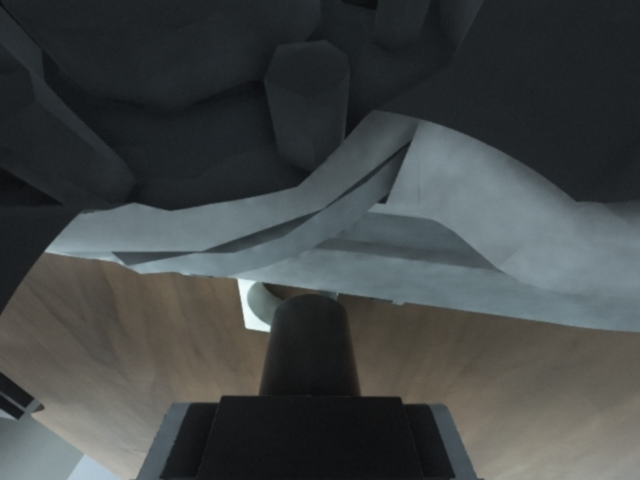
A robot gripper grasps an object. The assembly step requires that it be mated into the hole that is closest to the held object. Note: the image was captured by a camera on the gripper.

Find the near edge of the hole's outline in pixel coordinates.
[292, 278]

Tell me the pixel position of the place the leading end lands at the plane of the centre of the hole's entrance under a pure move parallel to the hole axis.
[313, 307]

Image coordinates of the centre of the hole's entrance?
[287, 306]

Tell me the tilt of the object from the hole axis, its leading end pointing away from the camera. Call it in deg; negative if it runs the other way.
+9

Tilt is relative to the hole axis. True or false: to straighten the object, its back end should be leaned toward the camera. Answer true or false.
false

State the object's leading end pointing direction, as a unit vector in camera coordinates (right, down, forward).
[-0.02, -0.49, 0.87]

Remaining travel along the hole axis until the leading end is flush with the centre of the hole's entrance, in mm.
8.9 mm

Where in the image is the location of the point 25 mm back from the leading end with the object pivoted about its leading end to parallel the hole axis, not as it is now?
[300, 376]

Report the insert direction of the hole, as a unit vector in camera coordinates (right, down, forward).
[0.13, -0.59, 0.80]

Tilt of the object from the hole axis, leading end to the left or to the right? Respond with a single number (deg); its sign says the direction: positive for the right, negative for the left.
-7

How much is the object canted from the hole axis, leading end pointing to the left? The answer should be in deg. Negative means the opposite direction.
+7

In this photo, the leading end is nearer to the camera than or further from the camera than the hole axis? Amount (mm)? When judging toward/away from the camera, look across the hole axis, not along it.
nearer, 4.0 mm

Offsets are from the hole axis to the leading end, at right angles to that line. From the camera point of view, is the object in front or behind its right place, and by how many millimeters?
In front, 4.0 mm

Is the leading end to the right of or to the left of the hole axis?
right

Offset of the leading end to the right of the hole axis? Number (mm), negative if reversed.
+12.8

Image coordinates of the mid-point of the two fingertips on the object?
[310, 409]

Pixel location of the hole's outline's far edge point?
[282, 330]

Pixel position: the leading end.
[310, 323]

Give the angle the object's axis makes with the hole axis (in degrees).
11°

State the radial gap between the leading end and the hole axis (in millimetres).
13.4 mm
